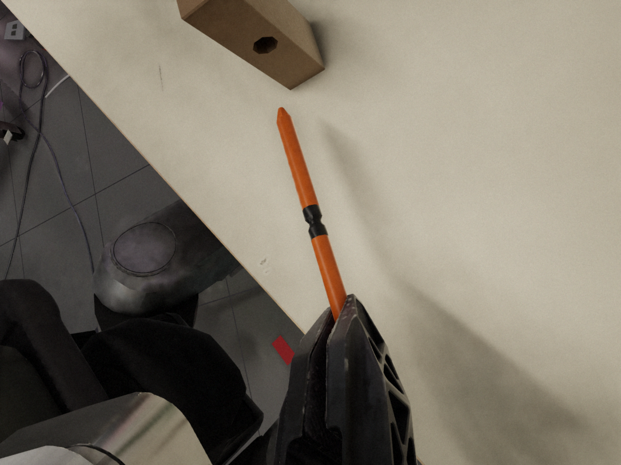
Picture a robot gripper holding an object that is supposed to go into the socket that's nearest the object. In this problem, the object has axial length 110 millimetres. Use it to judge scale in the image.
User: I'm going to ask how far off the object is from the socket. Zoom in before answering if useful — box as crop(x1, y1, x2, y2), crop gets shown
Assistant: crop(190, 20, 380, 210)
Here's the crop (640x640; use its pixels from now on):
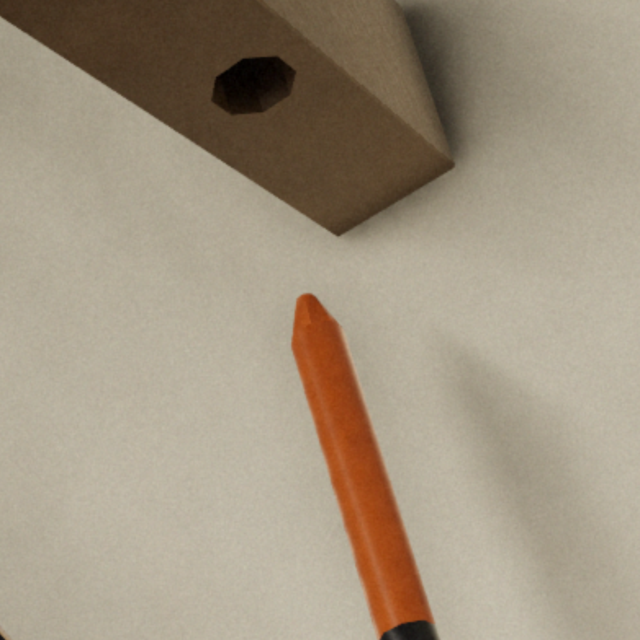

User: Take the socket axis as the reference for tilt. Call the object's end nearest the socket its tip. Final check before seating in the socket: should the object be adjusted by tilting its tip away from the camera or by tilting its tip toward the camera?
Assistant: It should be adjusted by tilting its tip 8° toward the camera.

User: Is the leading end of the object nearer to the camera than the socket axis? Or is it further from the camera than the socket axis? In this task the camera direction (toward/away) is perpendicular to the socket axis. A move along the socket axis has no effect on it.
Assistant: Further

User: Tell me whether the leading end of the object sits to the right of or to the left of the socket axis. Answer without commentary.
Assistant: Left
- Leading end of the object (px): (305, 300)
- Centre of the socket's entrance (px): (253, 86)
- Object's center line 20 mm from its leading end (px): (345, 430)
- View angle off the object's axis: 54°
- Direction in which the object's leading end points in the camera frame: [-0.27, -0.90, 0.34]
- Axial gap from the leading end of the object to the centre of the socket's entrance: 27 mm
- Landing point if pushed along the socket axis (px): (250, 120)
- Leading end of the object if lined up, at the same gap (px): (311, 271)
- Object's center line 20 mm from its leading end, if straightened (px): (348, 439)
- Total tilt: 8°
